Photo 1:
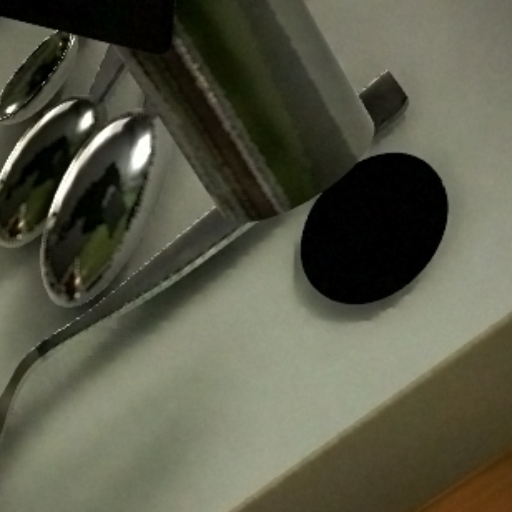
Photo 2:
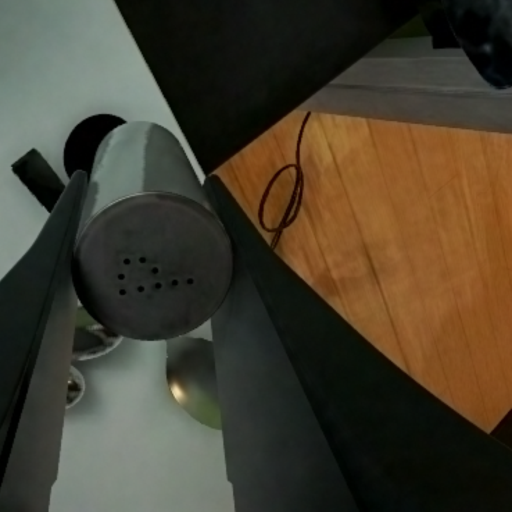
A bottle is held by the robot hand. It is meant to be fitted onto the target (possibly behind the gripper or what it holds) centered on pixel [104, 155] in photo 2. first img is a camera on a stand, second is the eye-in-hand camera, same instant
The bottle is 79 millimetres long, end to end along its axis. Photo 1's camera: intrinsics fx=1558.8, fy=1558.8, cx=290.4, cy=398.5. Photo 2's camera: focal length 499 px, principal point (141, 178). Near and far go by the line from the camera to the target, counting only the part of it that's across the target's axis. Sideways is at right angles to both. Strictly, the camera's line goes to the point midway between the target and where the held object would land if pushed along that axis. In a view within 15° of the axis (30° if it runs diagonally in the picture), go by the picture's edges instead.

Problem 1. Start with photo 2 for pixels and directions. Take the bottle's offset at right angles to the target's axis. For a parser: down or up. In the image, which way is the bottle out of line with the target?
up

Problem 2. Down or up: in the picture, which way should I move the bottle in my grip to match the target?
down

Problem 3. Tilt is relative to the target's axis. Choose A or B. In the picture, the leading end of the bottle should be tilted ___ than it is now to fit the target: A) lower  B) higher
A

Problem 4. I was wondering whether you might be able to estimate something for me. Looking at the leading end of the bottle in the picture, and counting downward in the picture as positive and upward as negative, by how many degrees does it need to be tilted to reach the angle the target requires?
+13°

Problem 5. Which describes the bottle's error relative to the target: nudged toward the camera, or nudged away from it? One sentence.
It's nudged away from the camera.

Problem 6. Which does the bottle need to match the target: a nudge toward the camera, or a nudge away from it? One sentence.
It needs a nudge toward the camera.

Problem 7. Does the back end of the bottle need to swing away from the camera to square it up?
Yes

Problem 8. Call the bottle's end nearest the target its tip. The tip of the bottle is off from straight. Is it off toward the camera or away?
away

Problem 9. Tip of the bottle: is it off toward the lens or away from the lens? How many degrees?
Away from the lens, 22°
